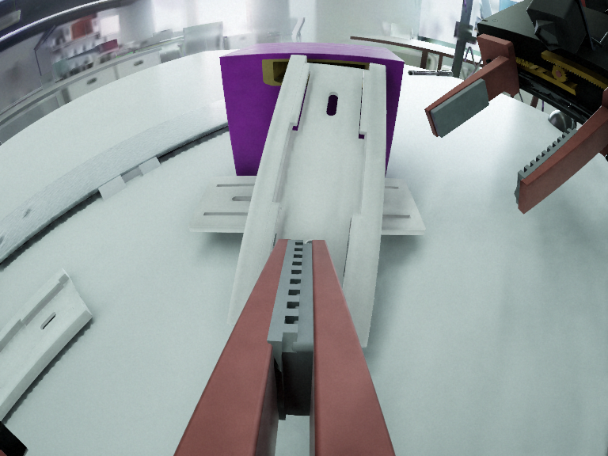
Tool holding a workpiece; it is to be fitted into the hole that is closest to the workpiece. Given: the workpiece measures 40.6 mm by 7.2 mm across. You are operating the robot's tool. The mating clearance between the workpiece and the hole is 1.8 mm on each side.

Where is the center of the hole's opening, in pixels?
(321, 73)
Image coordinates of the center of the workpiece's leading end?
(337, 63)
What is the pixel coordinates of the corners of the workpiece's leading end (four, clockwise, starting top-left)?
(290, 54), (385, 65), (383, 75), (291, 64)
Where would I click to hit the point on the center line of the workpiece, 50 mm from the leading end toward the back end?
(323, 159)
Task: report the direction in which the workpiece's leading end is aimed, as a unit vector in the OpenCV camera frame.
[0.16, -0.95, 0.25]
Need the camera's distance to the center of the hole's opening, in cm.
12.9 cm
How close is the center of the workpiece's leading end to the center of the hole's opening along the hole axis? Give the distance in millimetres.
Unclear from nearly end-on: probably 0 to 9 mm. A look from the side would settle it.
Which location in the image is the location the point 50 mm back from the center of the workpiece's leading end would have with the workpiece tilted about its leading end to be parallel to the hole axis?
(333, 91)
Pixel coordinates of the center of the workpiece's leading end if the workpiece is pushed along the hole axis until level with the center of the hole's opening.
(338, 62)
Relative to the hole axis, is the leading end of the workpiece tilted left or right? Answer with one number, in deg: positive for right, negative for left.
+2
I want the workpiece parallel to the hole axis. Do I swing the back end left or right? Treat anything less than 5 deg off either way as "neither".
neither
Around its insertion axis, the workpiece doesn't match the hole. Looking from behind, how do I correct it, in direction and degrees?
Counter-clockwise by 3°
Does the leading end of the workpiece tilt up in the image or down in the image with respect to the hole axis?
Up
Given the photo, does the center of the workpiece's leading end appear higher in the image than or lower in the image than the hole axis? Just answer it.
Higher
